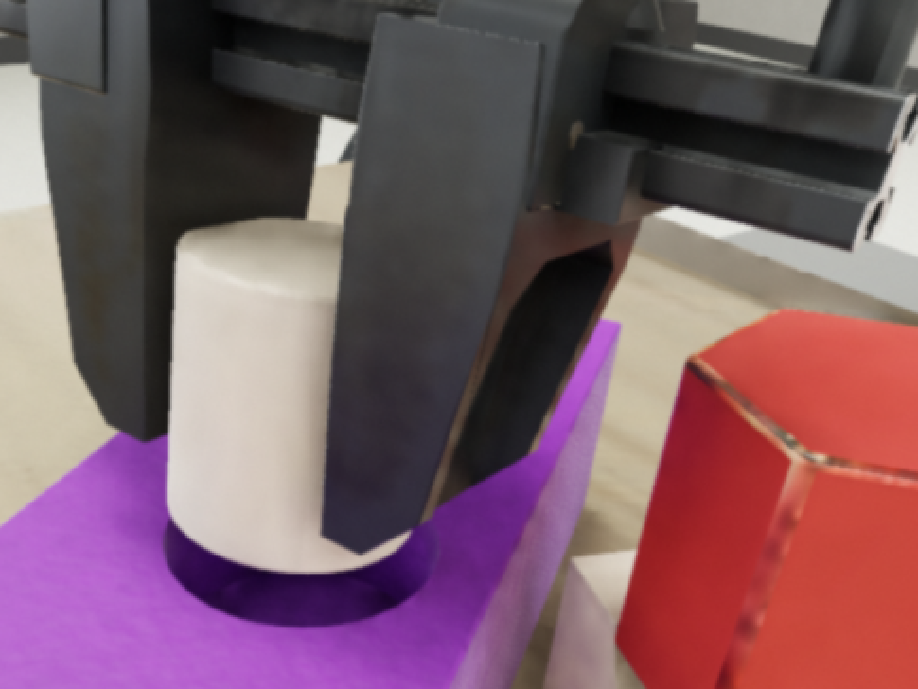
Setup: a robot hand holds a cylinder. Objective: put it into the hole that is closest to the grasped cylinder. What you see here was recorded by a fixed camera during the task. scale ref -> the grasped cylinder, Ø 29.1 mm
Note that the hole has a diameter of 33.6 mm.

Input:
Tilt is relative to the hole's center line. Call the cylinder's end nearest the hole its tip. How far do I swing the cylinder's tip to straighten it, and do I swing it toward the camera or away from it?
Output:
5°, away from the camera
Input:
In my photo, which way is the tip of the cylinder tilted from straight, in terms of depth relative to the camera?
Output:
Toward the camera
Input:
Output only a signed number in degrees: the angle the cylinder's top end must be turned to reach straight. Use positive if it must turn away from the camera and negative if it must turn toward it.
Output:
-5
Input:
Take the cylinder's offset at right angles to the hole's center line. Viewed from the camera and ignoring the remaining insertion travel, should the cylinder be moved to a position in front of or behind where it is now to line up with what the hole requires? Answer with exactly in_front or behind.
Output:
behind
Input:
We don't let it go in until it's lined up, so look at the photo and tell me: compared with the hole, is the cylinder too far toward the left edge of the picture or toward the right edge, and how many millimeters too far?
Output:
Toward the left edge, 1.4 mm
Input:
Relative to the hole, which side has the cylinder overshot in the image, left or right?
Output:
Left
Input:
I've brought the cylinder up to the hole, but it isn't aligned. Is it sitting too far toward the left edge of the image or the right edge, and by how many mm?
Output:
The left edge, 1.4 mm
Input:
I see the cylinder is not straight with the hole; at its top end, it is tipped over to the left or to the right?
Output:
It is tipped to the right.
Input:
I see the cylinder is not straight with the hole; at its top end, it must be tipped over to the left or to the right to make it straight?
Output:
It must be tipped to the left.
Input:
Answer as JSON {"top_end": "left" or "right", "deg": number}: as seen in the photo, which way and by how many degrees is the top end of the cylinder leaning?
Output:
{"top_end": "right", "deg": 5}
